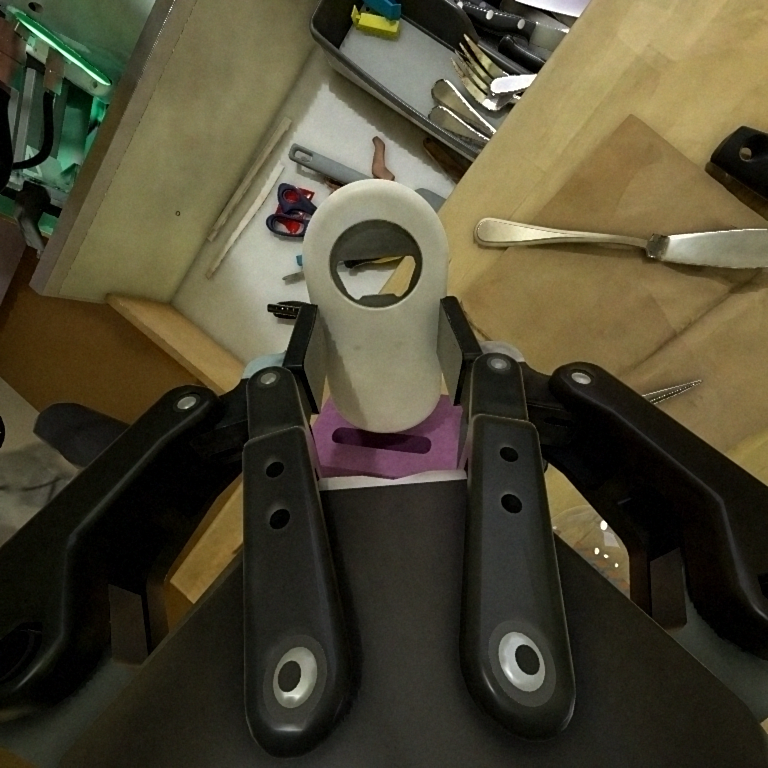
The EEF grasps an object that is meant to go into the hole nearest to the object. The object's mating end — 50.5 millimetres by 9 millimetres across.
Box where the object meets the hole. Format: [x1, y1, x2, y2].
[190, 100, 600, 510]
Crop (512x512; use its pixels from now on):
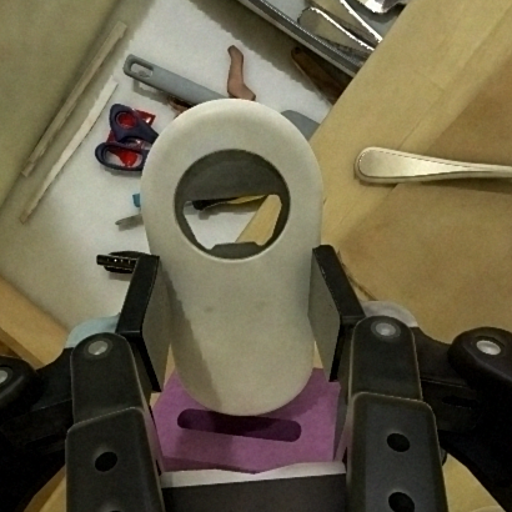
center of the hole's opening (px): (237, 424)
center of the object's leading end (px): (248, 412)
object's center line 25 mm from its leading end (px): (244, 363)
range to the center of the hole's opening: 15.5 cm
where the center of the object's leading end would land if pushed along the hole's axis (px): (249, 423)
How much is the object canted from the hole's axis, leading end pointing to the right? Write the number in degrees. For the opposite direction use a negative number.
-1
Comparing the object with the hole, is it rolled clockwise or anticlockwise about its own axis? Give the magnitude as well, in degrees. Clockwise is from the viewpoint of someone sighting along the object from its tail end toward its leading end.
14° anticlockwise
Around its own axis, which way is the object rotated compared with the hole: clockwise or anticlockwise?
anticlockwise
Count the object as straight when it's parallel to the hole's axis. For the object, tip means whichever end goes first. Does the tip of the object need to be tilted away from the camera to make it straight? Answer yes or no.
yes
